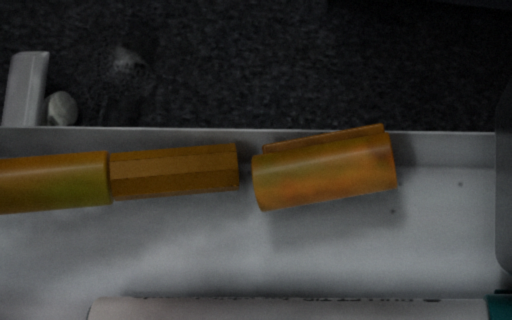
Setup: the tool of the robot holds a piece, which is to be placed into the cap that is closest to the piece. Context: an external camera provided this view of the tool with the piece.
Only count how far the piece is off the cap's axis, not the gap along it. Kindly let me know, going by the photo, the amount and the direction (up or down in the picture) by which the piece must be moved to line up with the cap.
Down, 5.9 mm
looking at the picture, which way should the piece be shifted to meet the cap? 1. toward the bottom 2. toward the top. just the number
1
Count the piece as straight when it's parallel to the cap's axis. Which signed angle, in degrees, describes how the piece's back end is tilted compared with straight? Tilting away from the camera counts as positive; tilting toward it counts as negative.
-14.7°
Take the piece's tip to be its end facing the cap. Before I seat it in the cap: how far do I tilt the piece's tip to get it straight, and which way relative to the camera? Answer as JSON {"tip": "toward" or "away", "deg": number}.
{"tip": "toward", "deg": 14.7}
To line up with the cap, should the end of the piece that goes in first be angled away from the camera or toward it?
toward
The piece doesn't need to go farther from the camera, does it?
No, it doesn't.
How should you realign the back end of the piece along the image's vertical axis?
Tilt it down
